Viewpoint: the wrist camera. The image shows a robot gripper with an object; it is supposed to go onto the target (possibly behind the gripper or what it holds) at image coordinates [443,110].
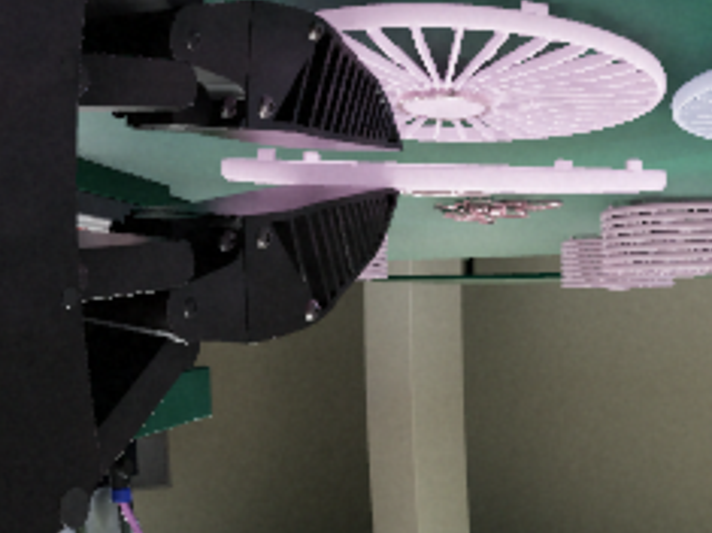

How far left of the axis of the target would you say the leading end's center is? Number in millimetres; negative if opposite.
-0.7
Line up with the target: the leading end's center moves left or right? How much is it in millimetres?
Left, 0.7 mm
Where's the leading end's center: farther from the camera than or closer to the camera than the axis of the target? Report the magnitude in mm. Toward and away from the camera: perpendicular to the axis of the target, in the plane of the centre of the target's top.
Hard to tell from this view: somewhere between 11.0 mm closer and 7.0 mm farther. A closer look or another angle would help.
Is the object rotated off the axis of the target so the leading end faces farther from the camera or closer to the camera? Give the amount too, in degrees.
Closer, 10°
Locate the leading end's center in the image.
(444, 155)
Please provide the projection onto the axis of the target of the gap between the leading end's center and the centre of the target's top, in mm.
14.3 mm
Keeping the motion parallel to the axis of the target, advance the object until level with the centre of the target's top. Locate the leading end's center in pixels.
(445, 112)
